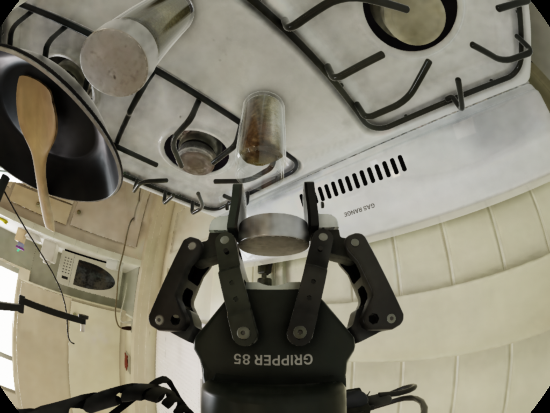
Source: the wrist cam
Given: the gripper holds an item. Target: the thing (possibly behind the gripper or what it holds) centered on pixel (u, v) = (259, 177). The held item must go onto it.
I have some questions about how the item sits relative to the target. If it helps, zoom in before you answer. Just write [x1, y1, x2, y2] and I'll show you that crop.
[210, 110, 370, 270]
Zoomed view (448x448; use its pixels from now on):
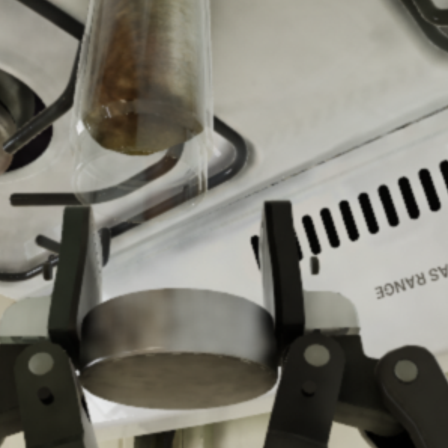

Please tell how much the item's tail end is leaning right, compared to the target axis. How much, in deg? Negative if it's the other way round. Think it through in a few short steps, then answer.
Leading end at (178, 328)
10 mm back along its center line: (178, 369)
If it were straight, that would be at (177, 369)
The difference has a component of 0.4 px right
At about 4.43 px/mm, that's 0.4 / 4.43 = 0.1 mm
Its tail end leans asin(0.1 / 10) = 1° that way, so its leading end points left
So: 1

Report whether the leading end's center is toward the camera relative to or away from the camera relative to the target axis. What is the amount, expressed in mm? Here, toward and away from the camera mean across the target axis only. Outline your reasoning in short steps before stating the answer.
Leading end at (178, 328), target at (139, 188)
Gap along the axis ≈ 47.2 mm
Pushed straight on, it lands at (179, 161)
Its miss has a component of 28.6 px toward the camera
Scale that way ≈ 2.07 px/mm
Offset = 28.6 / 2.07 = 13.8 mm
So: toward, 13.8 mm

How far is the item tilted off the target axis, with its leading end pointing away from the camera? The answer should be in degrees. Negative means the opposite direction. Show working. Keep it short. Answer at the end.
If it were straight, the item would be seen about 69° from end-on
It's seen about 68° from end-on
Its tail end leans 69 - 68 = 1° toward the camera, so its leading end points away from the camera
So: 1

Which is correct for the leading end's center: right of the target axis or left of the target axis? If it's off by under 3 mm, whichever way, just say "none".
right
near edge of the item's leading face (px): (183, 286)
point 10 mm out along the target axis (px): (137, 218)
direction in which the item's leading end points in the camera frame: [0.00, -0.89, 0.46]
